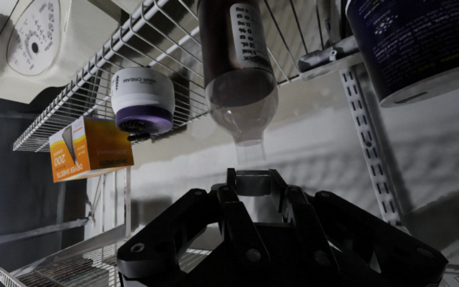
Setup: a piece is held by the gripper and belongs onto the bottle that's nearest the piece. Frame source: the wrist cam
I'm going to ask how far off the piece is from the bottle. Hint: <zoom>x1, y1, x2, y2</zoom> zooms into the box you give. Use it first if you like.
<zoom>190, 140, 290, 240</zoom>
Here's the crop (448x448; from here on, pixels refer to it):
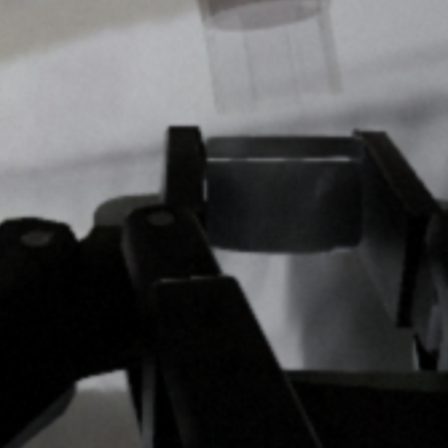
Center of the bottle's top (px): x=278, y=104
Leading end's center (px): x=283, y=138
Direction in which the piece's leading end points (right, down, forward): [0.01, -0.98, 0.19]
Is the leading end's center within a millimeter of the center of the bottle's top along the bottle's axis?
No
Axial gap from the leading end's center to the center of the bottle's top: 7 mm
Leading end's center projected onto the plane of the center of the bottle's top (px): x=277, y=104
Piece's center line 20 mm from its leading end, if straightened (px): x=299, y=242
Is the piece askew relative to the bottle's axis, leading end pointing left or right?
Right
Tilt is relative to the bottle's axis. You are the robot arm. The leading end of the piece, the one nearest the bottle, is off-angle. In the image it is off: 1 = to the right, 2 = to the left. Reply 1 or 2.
1
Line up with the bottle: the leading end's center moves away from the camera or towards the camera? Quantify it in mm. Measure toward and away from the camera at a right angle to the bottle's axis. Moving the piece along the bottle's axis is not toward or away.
Can't tell exactly from this view: somewhere between 12 mm towards and 13 mm away. I'd look again from closer, or from another side.
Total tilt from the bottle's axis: 7.8°
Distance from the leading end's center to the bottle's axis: 0 mm
